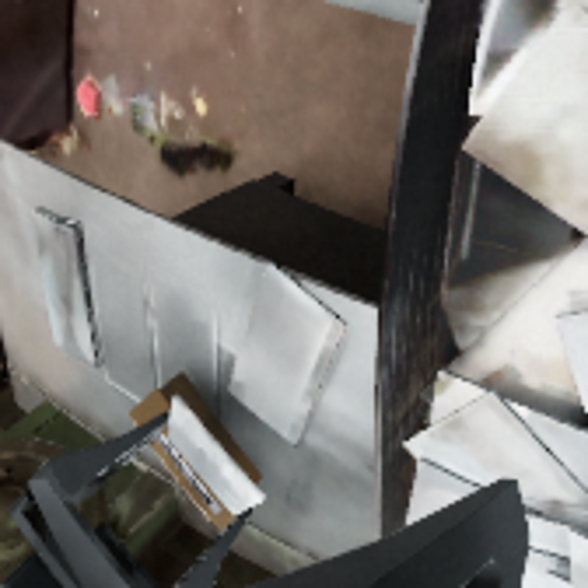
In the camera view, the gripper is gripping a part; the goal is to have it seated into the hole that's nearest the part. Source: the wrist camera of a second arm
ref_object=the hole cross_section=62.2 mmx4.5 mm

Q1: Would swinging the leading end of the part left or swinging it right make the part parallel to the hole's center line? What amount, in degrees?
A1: Left, 1 degree
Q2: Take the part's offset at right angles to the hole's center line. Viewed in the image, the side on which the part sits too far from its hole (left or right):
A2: Right
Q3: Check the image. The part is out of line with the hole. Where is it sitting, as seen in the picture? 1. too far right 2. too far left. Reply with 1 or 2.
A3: 1
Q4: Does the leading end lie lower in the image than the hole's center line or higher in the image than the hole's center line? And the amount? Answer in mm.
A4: Lower, 1.8 mm
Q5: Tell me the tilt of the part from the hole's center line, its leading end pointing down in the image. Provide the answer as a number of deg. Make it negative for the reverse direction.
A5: 7
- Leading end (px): (201, 475)
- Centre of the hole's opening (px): (183, 468)
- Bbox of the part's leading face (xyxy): [167, 434, 237, 515]
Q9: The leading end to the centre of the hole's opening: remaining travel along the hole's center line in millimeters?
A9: Can't tell exactly from nearly end-on: roughly 29 to 78 mm. A look from the side would settle it.
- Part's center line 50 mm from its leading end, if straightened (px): (208, 477)
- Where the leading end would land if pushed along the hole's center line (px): (197, 474)
